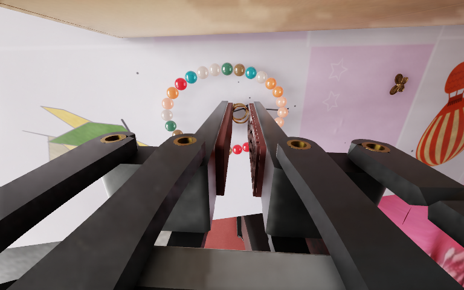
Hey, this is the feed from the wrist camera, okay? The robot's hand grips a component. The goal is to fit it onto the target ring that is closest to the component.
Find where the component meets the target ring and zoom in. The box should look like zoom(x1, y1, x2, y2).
zoom(180, 80, 280, 180)
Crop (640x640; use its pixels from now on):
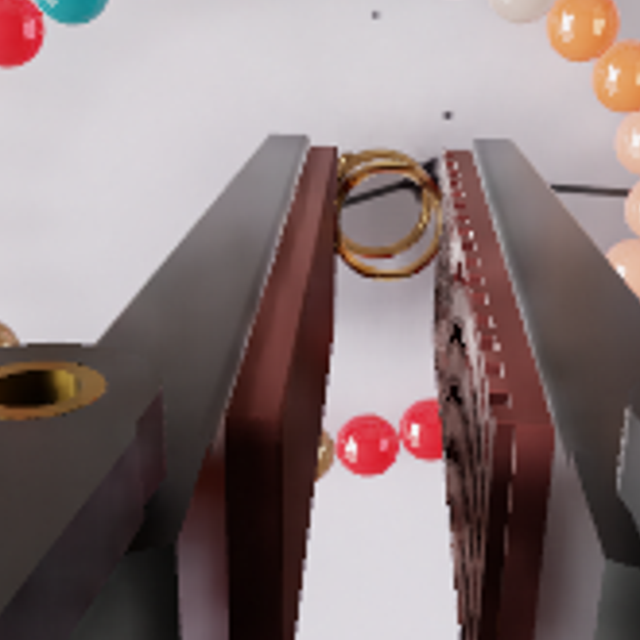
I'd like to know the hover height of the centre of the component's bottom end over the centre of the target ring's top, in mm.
6.8 mm
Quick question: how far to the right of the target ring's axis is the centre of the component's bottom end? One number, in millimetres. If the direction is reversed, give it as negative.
0.2
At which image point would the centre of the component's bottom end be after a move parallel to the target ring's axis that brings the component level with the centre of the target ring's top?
(379, 204)
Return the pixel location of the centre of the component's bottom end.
(390, 219)
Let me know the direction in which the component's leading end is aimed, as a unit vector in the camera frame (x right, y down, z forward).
[0.04, -0.23, 0.97]
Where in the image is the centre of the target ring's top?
(378, 203)
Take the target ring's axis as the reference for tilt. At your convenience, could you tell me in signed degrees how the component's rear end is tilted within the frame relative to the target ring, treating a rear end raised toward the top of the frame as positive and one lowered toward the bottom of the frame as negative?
+11.5°
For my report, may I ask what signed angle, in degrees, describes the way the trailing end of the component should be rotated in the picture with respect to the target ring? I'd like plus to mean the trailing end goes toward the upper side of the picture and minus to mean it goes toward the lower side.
-11.5°
